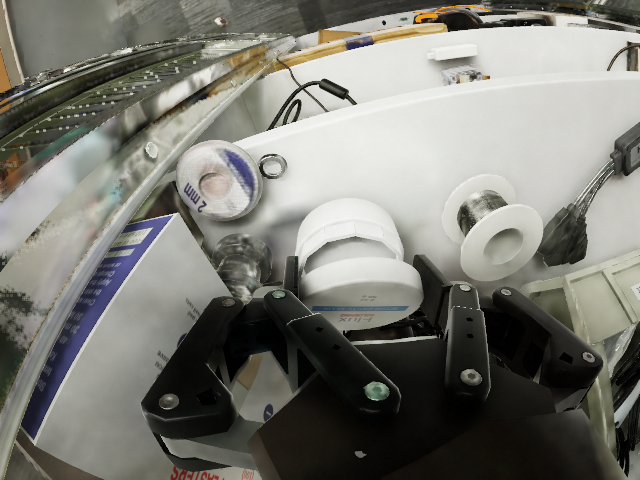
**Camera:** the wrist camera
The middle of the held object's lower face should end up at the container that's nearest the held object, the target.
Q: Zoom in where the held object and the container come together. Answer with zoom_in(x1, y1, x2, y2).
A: zoom_in(230, 180, 460, 410)
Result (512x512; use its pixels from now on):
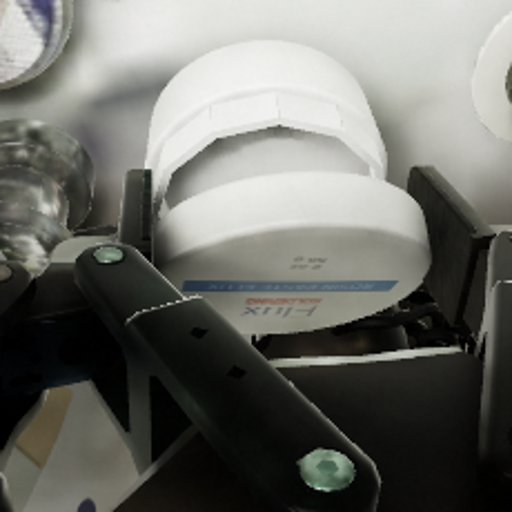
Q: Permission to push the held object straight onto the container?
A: Not yet. Tilt the held object's tail end 16° closer to the camera, pivoting on its leading end. Shift the held object 2.7 mm left. Then guide it straight on.
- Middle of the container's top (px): (271, 213)
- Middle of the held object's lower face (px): (286, 240)
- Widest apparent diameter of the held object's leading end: 278 px
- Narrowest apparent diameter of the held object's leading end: 120 px
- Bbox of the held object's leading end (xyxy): [147, 168, 423, 291]
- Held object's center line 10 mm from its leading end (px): (290, 280)
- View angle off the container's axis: 46°
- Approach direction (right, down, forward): [-0.01, -0.63, 0.78]
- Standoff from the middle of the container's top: 9.0 mm
